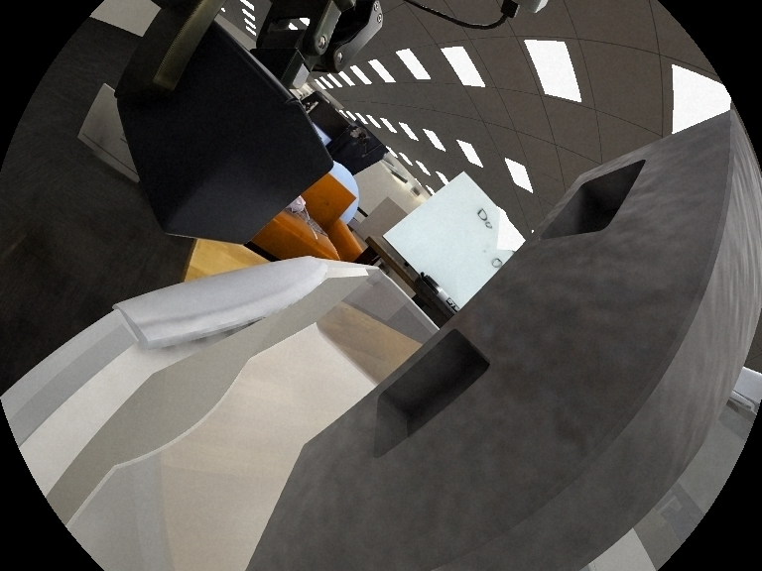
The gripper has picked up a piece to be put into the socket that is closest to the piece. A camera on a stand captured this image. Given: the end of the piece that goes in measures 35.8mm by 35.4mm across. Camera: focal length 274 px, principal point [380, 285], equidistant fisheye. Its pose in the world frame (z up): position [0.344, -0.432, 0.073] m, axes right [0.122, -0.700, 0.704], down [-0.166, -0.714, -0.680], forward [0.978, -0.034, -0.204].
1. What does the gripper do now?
Swing the piece's rear end 6 degrees to the left, pivoting on its leading end. Move the piece 5.2 mm to the left and 16.1 mm further from the camera. Then guide it straight in.
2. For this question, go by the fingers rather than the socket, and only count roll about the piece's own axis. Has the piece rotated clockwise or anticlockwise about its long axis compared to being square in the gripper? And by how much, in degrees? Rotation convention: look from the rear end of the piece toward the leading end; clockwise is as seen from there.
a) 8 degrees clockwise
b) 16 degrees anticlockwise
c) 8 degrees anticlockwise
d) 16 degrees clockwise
c
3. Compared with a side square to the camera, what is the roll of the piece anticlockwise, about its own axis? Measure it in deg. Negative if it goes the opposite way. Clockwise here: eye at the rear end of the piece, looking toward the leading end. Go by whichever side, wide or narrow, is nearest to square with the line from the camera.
-12
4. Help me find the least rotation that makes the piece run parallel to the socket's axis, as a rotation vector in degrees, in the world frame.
[-6, 0, 2]
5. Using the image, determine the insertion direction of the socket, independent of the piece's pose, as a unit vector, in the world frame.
[0.00, -1.00, 0.00]
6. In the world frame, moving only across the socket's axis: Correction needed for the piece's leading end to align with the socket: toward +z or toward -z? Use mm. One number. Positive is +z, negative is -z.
-10.1
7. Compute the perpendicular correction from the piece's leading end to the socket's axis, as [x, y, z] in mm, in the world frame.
[13.6, 0.0, -10.1]
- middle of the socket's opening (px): [421, 385]
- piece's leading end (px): [261, 190]
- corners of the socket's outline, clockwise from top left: [377, 395], [454, 327], [493, 363], [372, 462]
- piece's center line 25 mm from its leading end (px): [218, 128]
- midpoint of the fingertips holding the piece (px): [195, 123]
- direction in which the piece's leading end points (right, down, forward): [0.62, 0.79, 0.02]
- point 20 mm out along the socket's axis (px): [371, 336]
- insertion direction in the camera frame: [0.70, 0.71, 0.03]
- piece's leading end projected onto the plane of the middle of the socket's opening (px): [455, 389]
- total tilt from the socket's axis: 6 degrees
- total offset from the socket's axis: 16.9 mm
